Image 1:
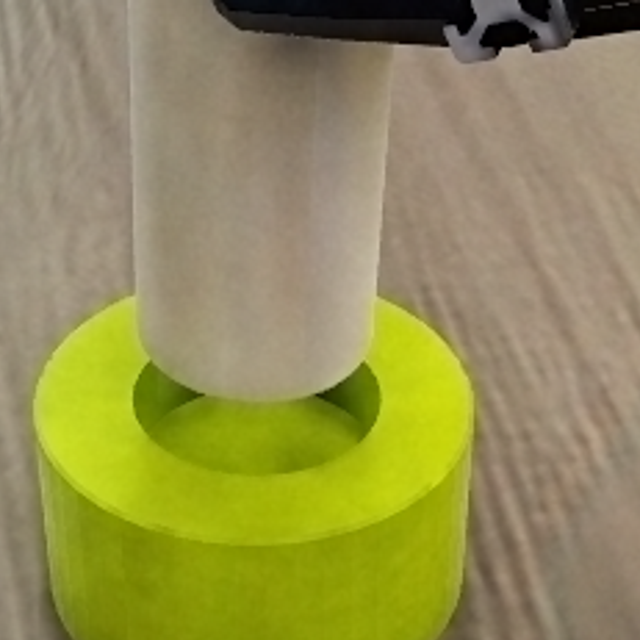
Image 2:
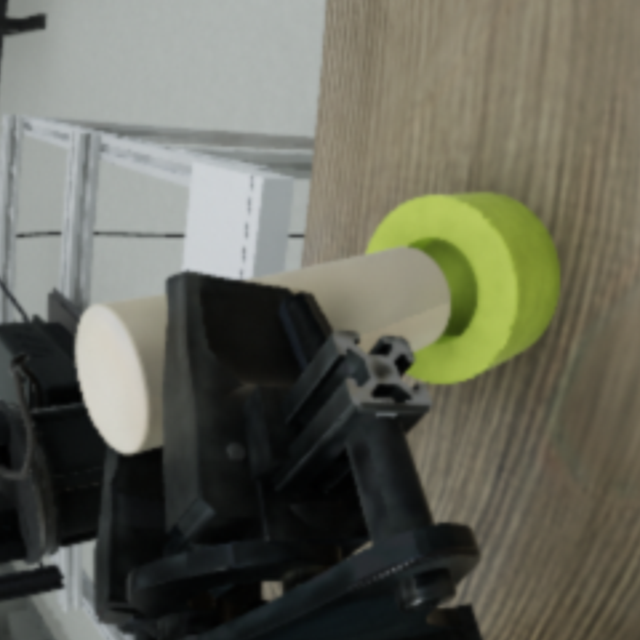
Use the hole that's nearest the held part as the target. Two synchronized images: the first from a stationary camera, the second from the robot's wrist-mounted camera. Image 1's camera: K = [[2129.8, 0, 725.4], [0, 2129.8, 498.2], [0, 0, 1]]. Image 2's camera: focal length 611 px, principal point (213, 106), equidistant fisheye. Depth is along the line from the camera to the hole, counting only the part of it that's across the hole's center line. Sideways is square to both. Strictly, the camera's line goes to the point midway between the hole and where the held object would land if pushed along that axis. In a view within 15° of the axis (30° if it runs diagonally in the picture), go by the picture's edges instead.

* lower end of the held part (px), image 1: (255, 329)
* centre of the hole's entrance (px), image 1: (258, 396)
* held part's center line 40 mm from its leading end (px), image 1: (262, 58)
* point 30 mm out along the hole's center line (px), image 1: (255, 202)
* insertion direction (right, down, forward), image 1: [-0.13, 0.75, 0.65]
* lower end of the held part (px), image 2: (407, 298)
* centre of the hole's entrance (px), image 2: (431, 291)
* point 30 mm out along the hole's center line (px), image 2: (364, 307)
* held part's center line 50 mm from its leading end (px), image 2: (271, 340)
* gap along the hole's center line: 11.2 mm
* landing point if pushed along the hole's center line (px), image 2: (430, 292)
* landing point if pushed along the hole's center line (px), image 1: (256, 397)

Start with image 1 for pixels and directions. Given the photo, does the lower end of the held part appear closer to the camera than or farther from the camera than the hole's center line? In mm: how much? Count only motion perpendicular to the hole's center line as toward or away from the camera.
closer, 0.3 mm

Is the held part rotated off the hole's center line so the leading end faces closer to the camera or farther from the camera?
farther

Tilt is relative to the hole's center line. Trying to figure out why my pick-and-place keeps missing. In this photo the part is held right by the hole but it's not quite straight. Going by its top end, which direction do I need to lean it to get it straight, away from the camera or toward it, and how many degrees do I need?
Away from the camera, 3°

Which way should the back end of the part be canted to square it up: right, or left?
It should be canted left.

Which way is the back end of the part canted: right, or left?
It's canted right.
